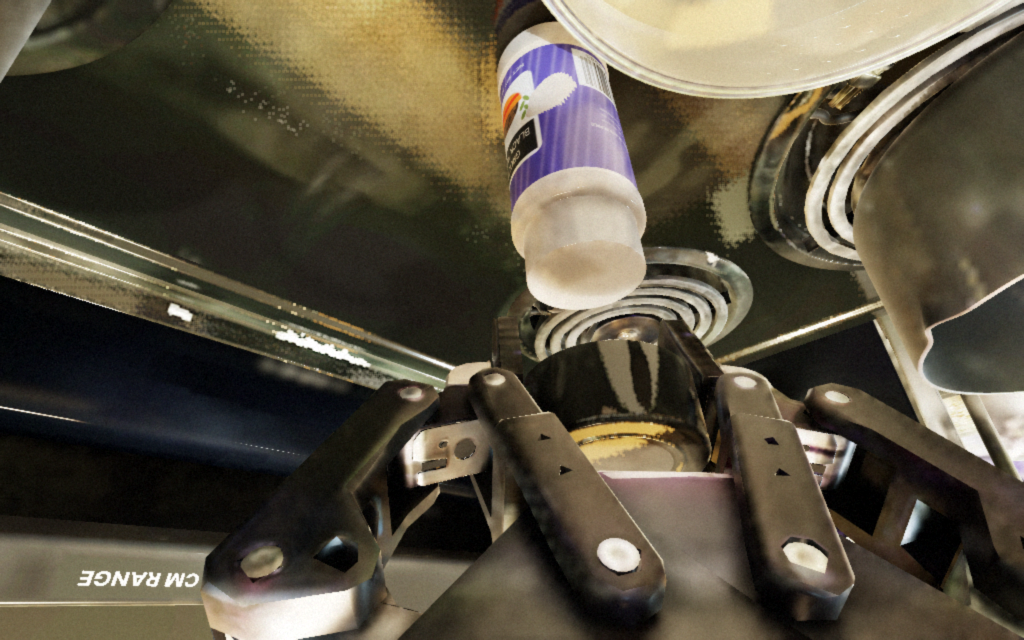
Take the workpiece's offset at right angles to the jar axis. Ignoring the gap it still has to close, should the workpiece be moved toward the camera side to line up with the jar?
No

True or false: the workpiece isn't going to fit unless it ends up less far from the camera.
False

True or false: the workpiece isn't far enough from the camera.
True

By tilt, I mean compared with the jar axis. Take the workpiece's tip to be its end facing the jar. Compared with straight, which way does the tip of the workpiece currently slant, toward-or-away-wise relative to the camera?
Away from the camera

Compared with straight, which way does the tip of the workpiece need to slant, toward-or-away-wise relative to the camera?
Toward the camera

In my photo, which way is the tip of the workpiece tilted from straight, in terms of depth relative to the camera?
Away from the camera
